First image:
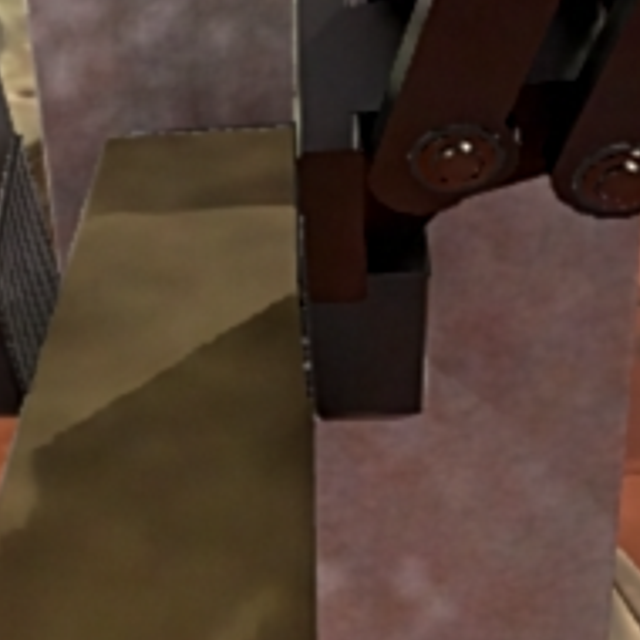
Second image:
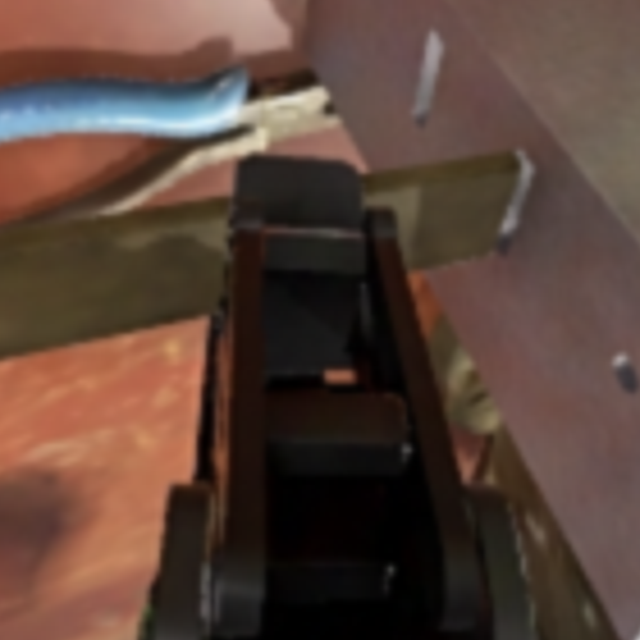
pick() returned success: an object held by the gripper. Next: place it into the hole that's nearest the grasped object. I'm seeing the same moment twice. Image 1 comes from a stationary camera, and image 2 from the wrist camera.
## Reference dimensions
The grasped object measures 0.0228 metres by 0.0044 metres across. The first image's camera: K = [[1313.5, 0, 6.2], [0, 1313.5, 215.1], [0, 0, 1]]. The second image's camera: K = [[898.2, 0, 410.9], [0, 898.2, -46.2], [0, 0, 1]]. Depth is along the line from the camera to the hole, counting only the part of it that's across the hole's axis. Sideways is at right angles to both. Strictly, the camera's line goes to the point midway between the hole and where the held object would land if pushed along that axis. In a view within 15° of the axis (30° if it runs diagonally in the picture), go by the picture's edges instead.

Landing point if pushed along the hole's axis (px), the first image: (206,135)

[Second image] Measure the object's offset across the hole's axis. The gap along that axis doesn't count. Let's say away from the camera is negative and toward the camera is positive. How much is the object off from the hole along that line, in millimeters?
+3 mm

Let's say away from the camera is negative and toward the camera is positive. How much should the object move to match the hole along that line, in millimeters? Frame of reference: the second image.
-3 mm

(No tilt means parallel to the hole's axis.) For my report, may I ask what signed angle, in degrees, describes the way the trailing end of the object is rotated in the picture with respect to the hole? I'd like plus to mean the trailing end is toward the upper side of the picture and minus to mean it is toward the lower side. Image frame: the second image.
+3.7°

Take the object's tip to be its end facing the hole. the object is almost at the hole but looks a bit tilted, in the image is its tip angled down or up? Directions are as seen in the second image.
its tip is angled down.

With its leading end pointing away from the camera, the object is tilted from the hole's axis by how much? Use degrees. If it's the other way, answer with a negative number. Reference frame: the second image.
1.5

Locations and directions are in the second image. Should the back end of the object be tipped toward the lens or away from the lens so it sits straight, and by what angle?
Away from the lens, 1.5°
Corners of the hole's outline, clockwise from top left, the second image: (517,145), (533,168), (504,260), (490,237)
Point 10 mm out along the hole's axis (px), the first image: (235,184)
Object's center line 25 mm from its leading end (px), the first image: (190,257)
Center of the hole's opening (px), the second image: (510,204)

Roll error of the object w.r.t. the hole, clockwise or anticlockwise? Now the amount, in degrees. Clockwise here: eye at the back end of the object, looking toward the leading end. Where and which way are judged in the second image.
0.4° anticlockwise
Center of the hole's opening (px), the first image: (234,148)
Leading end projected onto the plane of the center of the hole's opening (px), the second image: (519,199)
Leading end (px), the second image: (504,203)
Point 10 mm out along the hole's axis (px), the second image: (462,217)
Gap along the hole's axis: 3 mm
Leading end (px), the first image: (206,146)

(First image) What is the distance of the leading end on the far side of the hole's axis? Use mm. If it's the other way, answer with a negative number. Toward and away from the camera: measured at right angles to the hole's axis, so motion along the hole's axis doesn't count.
-2

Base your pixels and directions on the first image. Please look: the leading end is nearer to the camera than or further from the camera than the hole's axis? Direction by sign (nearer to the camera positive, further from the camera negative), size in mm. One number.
2

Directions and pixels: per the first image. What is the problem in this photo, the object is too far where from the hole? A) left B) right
A
